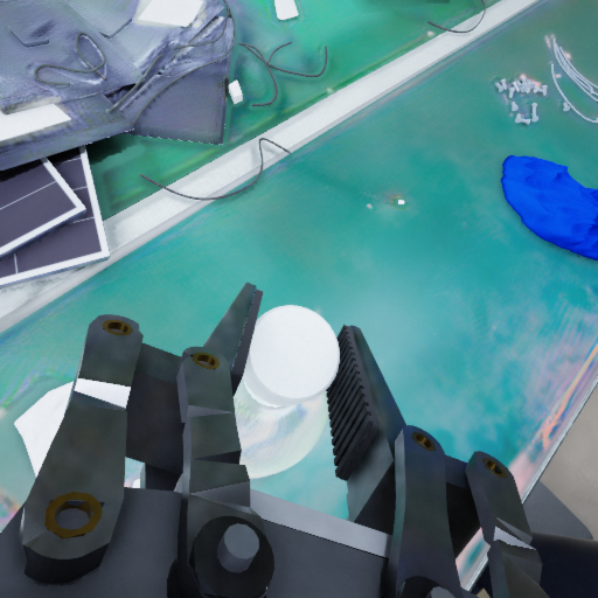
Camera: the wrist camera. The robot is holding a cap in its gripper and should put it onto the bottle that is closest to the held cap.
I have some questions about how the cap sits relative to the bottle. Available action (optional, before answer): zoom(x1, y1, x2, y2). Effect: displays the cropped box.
zoom(210, 270, 370, 430)
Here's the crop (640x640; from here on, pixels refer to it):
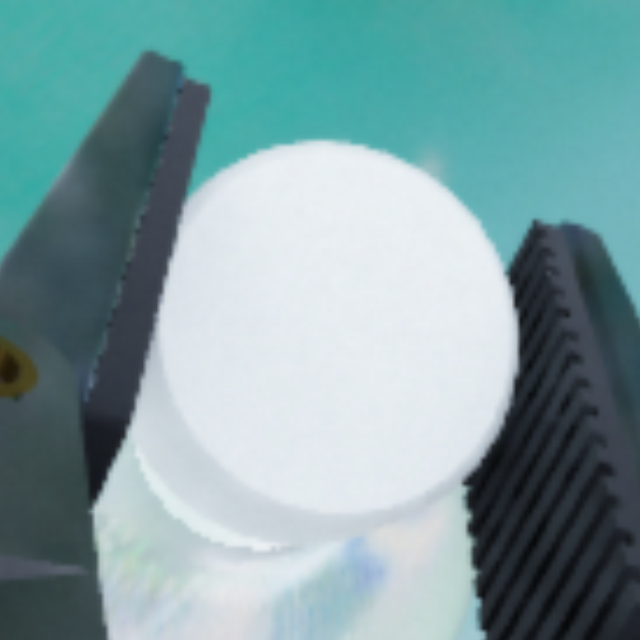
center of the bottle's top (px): (259, 421)
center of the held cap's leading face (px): (295, 356)
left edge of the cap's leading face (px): (112, 344)
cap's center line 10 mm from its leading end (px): (320, 339)
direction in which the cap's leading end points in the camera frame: [-0.26, 0.29, 0.92]
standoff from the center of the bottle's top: 37.7 mm
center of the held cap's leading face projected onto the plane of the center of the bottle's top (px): (255, 447)
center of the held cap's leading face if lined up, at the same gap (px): (299, 325)
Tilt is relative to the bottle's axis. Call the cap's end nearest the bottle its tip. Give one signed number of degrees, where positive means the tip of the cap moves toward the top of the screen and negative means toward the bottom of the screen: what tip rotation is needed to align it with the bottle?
-7.2
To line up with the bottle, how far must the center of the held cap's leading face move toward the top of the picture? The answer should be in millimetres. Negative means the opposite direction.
3.1
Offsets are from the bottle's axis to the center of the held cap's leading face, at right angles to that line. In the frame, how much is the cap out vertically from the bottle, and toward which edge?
3.1 mm, toward the bottom edge
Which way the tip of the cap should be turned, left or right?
It should be turned to the right.
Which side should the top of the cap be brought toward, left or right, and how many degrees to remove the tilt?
Left, 6.3°
